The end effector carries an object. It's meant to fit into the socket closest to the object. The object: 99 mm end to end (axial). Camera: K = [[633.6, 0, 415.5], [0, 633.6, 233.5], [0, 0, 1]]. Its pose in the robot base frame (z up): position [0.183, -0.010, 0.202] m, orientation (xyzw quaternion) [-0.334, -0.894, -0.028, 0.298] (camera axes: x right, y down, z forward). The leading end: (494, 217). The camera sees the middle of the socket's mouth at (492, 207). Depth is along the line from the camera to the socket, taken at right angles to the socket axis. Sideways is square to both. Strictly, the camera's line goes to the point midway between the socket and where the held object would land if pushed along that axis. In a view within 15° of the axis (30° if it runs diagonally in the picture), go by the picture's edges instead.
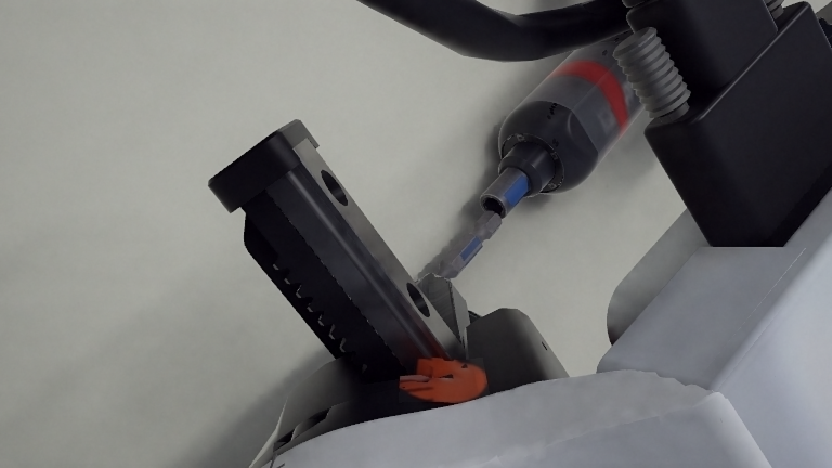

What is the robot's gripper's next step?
Shift the object 2.6 mm left and 1.6 mm towards the camera. Then slide it straight in.
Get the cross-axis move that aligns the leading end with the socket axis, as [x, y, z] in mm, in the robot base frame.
[0.0, -3.0, 0.6]
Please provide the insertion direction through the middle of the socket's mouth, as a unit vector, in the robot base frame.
[-1.00, 0.00, 0.00]
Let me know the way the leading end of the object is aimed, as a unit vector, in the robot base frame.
[-1.00, 0.00, 0.00]
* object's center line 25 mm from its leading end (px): (449, 268)
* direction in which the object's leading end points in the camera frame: [0.60, -0.61, 0.52]
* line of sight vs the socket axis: 52°
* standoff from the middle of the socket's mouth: 1.5 mm
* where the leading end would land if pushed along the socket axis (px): (496, 214)
